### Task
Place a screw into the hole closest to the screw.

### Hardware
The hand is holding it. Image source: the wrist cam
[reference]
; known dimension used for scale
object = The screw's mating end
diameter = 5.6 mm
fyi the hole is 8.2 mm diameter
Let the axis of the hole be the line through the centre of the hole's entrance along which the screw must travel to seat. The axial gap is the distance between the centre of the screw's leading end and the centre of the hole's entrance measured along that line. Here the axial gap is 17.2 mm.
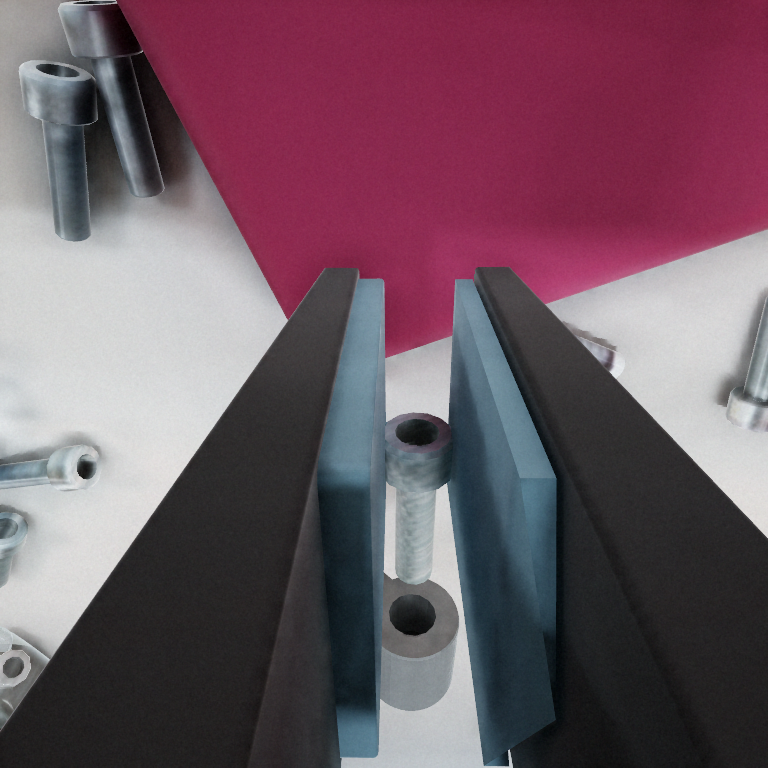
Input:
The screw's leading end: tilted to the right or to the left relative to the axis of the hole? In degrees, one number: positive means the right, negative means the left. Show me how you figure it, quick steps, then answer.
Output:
Leading end at (413,571)
20 mm back along its center line: (416,468)
If it were straight, that would be at (419,469)
The difference has a component of 3.1 px to the left
At about 7.68 px/mm, that's 3.1 / 7.68 = 0.4 mm
Its back end leans asin(0.4 / 20) = 1° that way, so its leading end points to the right
So: 1

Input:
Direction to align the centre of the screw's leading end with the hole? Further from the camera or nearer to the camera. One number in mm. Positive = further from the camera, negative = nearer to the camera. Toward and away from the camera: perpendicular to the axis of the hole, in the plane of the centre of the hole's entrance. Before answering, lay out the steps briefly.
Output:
Leading end at (413,571), hole at (412,614)
Gap along the axis ≈ 17.2 mm
Pushed straight in, it lands at (409,640)
Its miss has a component of 26.2 px nearer to the camera
Scale that way ≈ 5.3 px/mm
Offset = 26.2 / 5.3 = 4.9 mm
So: 4.9

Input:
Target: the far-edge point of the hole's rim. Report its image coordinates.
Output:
(413,594)

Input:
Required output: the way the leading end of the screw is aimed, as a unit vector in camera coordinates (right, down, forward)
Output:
[0.01, 0.85, 0.53]

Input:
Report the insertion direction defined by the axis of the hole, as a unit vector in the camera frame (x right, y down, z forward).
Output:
[-0.01, 0.85, 0.53]
